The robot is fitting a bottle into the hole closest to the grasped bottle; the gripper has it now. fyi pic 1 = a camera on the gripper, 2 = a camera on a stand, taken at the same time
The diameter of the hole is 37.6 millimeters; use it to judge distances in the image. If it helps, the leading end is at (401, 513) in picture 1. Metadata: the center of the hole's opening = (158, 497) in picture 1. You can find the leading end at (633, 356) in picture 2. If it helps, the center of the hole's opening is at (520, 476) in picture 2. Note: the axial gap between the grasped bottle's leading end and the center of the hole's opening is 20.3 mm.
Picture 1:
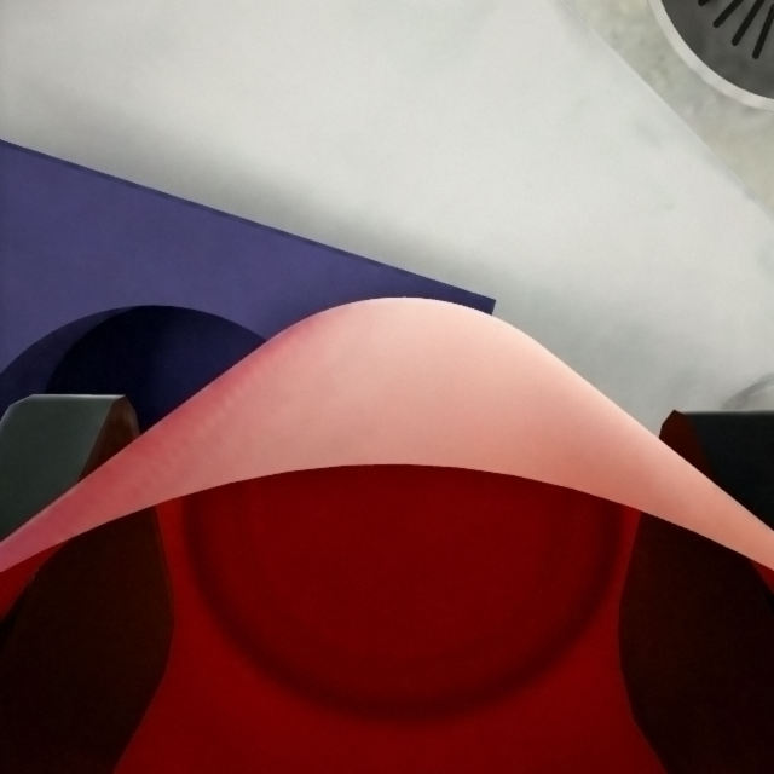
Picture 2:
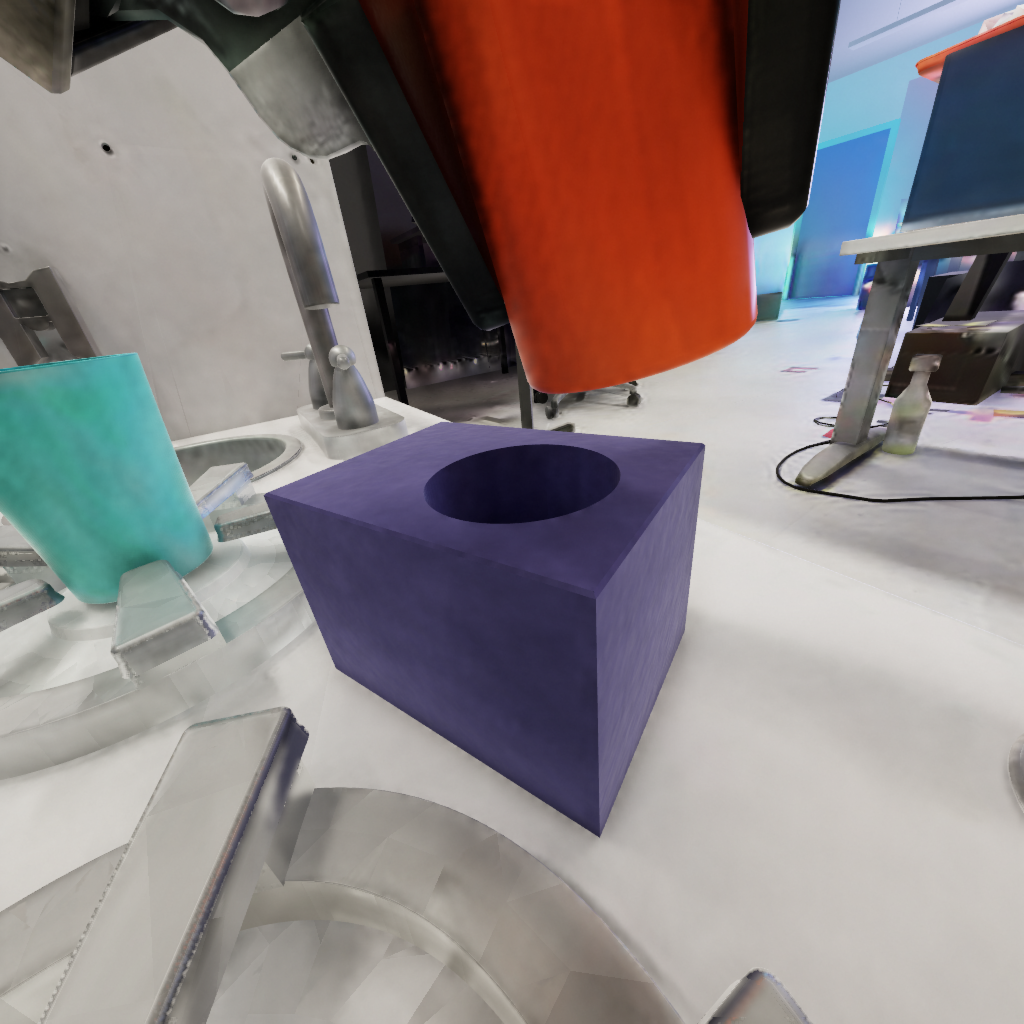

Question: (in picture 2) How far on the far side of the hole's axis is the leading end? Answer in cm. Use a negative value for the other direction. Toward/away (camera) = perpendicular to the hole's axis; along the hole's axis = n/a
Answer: -0.13
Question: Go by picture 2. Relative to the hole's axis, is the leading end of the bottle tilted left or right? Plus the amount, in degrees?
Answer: Right, 12°
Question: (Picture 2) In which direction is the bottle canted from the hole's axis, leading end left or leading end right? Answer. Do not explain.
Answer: Right
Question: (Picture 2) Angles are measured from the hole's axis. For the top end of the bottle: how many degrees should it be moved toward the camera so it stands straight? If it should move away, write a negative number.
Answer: -2°
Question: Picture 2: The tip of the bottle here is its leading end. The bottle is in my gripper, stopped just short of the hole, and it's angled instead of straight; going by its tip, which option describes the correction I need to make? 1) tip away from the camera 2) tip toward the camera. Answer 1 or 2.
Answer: 2
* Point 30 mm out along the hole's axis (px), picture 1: (126, 596)
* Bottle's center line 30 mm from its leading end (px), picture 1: (398, 707)
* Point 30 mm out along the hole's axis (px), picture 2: (502, 303)
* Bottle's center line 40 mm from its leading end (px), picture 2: (570, 17)
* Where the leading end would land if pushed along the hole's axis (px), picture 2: (630, 472)
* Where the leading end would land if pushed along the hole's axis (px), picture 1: (362, 466)
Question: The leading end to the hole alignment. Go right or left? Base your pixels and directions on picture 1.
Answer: Left
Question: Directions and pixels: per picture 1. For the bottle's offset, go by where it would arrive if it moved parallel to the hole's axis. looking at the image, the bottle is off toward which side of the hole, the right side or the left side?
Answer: the right side
